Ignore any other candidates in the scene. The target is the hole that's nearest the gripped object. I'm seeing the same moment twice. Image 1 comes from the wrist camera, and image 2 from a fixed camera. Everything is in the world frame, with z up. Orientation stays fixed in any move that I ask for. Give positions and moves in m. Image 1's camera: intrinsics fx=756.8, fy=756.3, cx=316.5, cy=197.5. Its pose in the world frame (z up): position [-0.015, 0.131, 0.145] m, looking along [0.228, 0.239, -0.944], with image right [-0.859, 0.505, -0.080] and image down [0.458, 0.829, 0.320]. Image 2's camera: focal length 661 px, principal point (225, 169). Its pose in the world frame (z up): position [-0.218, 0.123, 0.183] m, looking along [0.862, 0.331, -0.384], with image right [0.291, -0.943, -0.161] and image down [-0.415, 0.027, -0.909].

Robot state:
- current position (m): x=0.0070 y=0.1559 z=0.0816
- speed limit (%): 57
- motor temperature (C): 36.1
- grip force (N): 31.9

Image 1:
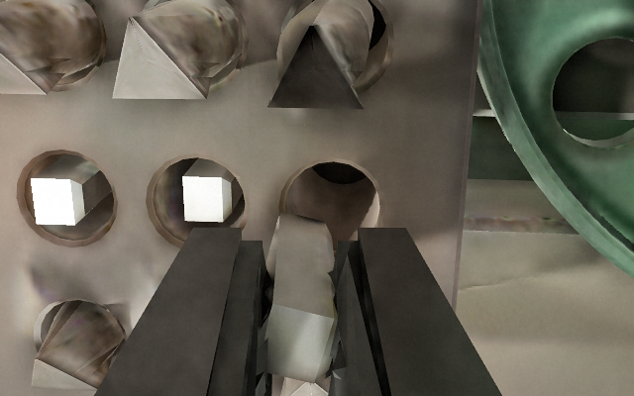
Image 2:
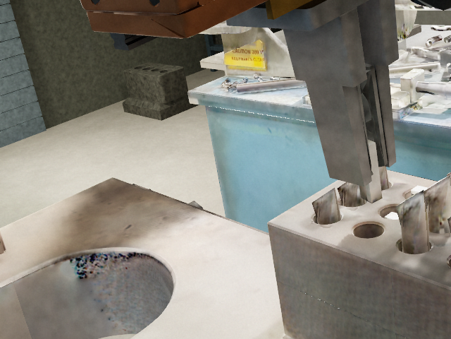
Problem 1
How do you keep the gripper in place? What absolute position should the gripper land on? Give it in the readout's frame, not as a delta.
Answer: x=0.0070 y=0.1559 z=0.0816
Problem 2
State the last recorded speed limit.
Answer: 57%
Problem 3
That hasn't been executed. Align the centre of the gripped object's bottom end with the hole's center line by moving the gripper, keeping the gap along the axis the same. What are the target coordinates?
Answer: x=0.0048 y=0.1576 z=0.0816
